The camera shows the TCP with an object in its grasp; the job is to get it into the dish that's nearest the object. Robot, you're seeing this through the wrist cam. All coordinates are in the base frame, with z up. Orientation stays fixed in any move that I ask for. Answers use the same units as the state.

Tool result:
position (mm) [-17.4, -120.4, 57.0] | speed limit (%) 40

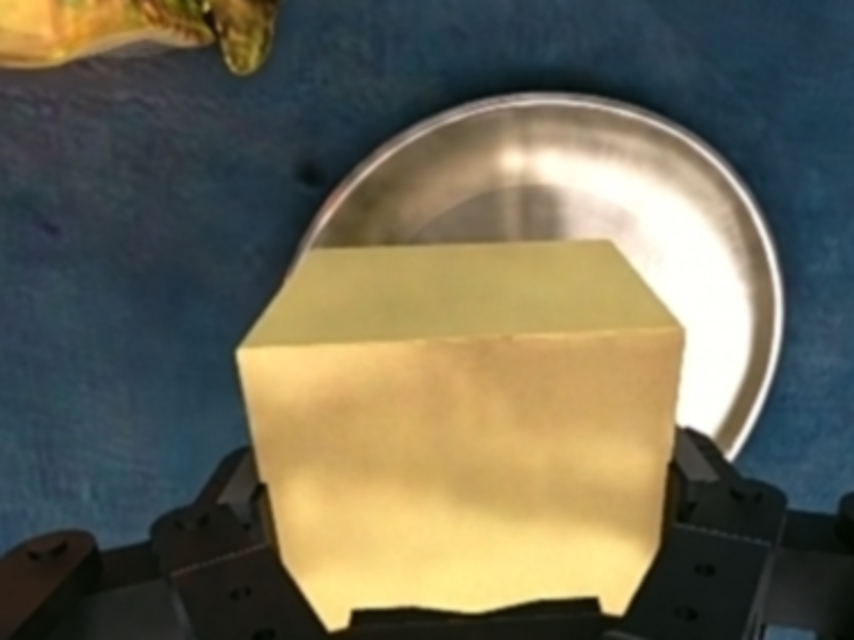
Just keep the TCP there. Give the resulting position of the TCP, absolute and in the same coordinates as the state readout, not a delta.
[-17.4, -120.4, 57.0]
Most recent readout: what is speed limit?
40%
